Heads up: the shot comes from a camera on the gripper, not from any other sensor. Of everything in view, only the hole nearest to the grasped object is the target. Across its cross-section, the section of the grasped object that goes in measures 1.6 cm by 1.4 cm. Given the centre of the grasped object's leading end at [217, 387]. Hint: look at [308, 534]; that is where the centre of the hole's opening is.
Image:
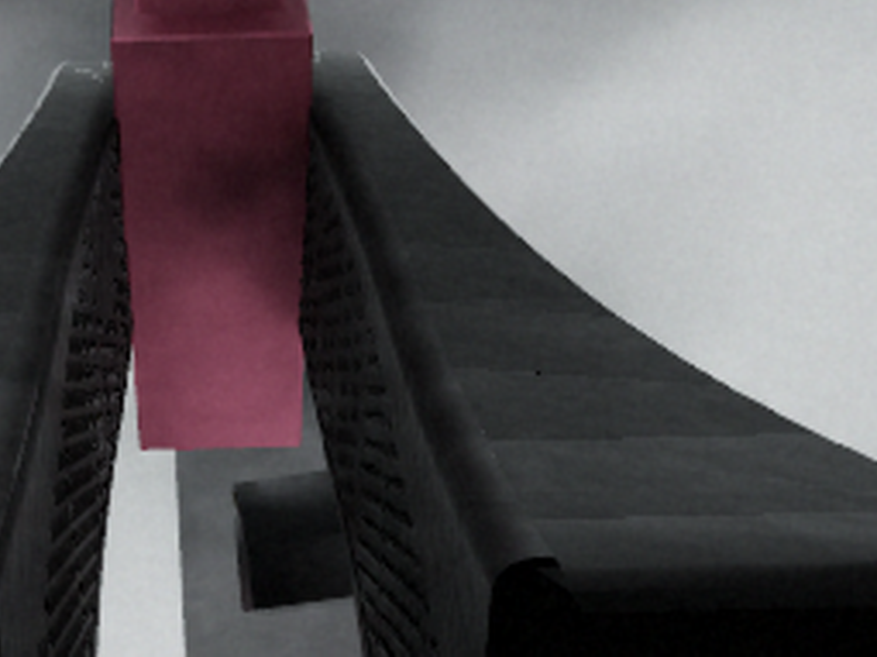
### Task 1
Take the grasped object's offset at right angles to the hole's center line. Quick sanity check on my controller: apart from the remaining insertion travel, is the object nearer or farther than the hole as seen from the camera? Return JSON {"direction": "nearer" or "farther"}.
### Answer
{"direction": "farther"}

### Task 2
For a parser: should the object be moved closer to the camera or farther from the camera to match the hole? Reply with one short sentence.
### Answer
It should be moved closer to the camera.

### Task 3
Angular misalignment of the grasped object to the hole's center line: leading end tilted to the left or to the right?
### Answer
left
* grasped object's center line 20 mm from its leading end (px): [214, 252]
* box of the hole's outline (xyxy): [230, 463, 394, 612]
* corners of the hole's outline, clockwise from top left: [230, 483], [369, 463], [394, 590], [242, 612]
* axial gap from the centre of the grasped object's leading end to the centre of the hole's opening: 27.5 mm
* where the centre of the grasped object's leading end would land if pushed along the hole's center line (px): [255, 537]
